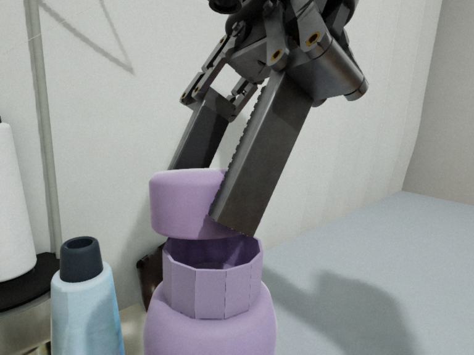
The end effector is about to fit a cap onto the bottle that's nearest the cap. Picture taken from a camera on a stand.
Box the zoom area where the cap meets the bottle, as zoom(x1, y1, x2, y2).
zoom(120, 130, 290, 300)
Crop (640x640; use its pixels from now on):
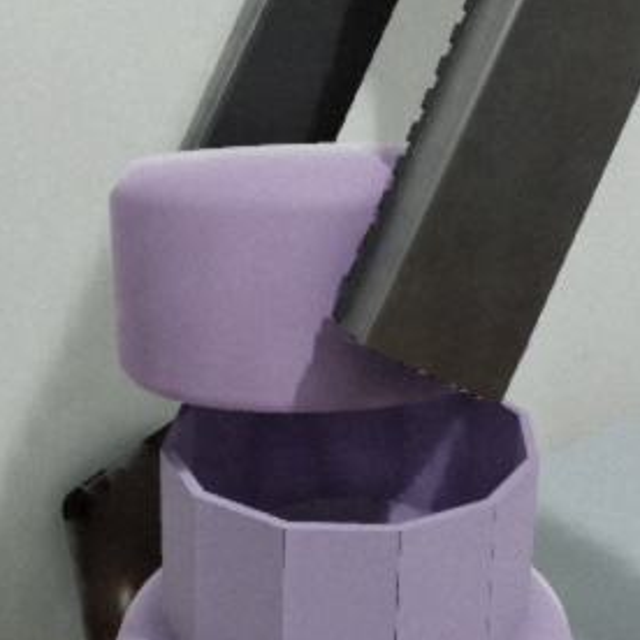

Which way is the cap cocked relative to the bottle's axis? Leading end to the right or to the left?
Right

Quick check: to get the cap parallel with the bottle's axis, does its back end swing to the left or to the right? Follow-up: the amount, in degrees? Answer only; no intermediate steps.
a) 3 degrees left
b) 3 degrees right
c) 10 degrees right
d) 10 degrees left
b

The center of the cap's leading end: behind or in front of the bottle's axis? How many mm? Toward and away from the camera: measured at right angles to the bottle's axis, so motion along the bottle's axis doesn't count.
Behind, 7.1 mm

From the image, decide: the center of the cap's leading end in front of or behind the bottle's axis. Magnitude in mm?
Behind, 7.1 mm

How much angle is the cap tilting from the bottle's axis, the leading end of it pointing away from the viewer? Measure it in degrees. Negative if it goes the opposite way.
-7

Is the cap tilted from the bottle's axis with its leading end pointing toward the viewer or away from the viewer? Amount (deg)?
Toward, 7 degrees
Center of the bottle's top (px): [353, 430]
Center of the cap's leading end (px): [329, 349]
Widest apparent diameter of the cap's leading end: 412 px
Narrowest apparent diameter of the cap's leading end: 108 px
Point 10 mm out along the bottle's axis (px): [355, 360]
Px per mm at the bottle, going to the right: 7.5
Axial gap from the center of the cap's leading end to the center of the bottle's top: 8.6 mm
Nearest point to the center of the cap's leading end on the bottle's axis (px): [355, 370]
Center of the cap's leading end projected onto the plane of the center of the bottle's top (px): [327, 407]
